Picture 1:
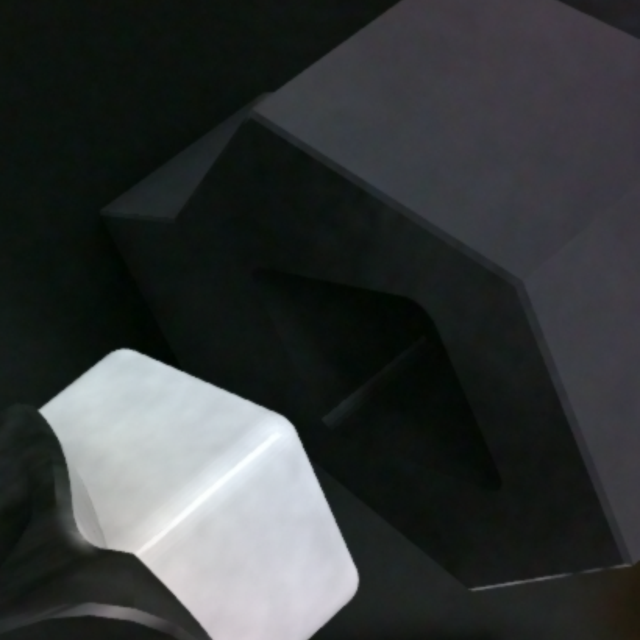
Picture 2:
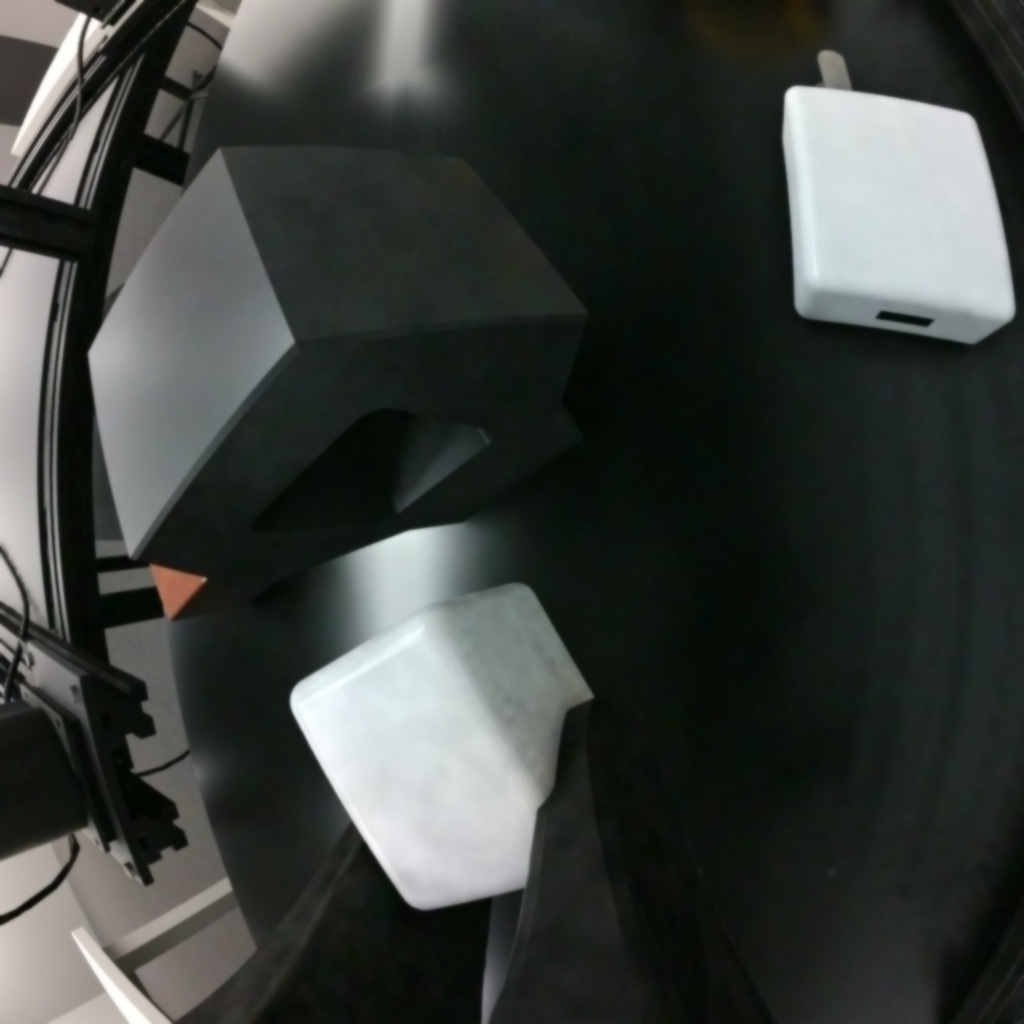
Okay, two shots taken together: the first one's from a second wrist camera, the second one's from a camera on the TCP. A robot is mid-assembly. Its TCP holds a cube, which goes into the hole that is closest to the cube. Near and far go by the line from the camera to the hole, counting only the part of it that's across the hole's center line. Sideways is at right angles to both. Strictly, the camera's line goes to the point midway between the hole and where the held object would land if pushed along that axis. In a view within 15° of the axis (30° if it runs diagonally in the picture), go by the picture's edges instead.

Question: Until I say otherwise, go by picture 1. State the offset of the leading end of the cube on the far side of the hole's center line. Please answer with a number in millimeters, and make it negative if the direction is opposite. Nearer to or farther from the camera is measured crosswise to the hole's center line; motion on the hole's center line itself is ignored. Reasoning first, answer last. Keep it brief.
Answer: Picture 1: leading end at (242, 456), hole at (369, 374)
Picture 2: leading end at (413, 629), hole at (381, 478)
Let g be the gap along the axis, d the offset away from picture 1's camera, and s the offset downward in picture 1
s ≈ -2.0 mm
In picture 1 it looks 17.5 mm out along the axis: 0.9 g + 0.44 d = 17.5
In picture 2 it looks -6.0 mm across the axis (right is positive): 0.91 d + 0.41 s = -6.0
Solving: g = 22.2 mm, d = -5.7 mm
Answer: -5.7

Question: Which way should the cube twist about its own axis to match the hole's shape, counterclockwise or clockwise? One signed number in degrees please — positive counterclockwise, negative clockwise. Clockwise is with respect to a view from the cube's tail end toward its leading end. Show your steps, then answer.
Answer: Across its leading end, its midline runs from (202, 371) to (279, 534)
Matched to the hole, that would run from (195, 368) to (287, 538)
So it's rolled about 6° clockwise
Answer: +6

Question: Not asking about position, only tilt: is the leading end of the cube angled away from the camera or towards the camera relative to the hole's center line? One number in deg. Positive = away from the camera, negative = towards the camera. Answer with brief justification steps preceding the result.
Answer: Leading end at (242, 456)
10 mm back along its center line: (181, 508)
If it were straight, that would be at (180, 507)
The difference has a component of 0.4 px towards the camera
At about 2.35 px/mm, that's 0.4 / 2.35 = 0.2 mm
Its tail end leans asin(0.2 / 10) = 1° that way, so its leading end points away from the camera
Answer: +1

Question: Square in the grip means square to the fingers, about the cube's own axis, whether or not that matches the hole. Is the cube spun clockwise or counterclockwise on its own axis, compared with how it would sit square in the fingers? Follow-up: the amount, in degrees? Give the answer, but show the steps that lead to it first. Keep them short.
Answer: Across its leading end, its midline runs from (202, 371) to (279, 534)
Square in the fingers, that would run from (193, 368) to (288, 538)
So it's rolled about 7° clockwise
Answer: clockwise, 7 degrees
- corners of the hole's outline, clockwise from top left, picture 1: (244, 264), (424, 300), (509, 497), (326, 430)
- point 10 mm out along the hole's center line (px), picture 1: (312, 420)
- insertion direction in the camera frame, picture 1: [0.77, -0.58, 0.26]
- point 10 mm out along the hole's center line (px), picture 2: (410, 536)
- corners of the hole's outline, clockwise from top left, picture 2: (240, 535), (373, 404), (503, 433), (386, 522)
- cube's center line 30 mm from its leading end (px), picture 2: (518, 810)
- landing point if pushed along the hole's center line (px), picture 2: (345, 496)
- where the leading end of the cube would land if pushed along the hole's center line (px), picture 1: (374, 348)

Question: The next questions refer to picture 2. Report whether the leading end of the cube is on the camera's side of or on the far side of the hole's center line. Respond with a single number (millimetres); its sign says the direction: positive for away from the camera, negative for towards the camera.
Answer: -0.2

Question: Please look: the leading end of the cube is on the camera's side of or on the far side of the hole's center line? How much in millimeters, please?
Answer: camera's side, 0.2 mm
